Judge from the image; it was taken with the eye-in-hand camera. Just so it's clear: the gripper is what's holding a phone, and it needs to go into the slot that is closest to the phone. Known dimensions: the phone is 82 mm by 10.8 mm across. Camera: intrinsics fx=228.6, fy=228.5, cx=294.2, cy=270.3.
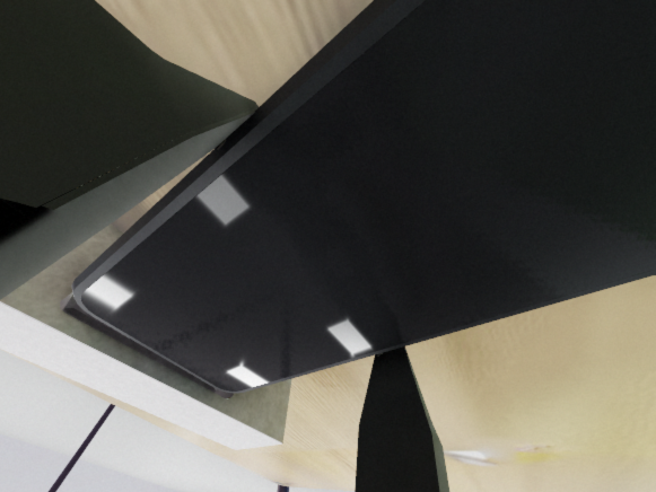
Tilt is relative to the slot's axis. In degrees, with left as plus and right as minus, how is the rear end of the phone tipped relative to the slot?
-7°
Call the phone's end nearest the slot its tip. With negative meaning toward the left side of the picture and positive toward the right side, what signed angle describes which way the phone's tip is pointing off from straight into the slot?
-7°
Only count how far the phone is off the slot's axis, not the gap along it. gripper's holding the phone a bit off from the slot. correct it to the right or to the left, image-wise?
to the right
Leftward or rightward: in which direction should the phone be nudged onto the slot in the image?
Rightward
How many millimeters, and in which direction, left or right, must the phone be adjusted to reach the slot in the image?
2 mm, right
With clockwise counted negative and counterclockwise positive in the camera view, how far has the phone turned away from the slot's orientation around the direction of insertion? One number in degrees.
+2°
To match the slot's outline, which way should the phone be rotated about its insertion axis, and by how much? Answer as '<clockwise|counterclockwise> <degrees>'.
clockwise 2
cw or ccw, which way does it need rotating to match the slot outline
cw
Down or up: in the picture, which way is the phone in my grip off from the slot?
down
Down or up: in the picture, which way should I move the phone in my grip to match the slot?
up
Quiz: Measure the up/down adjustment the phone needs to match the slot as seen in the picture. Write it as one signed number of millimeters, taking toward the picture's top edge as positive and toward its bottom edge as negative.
+1 mm
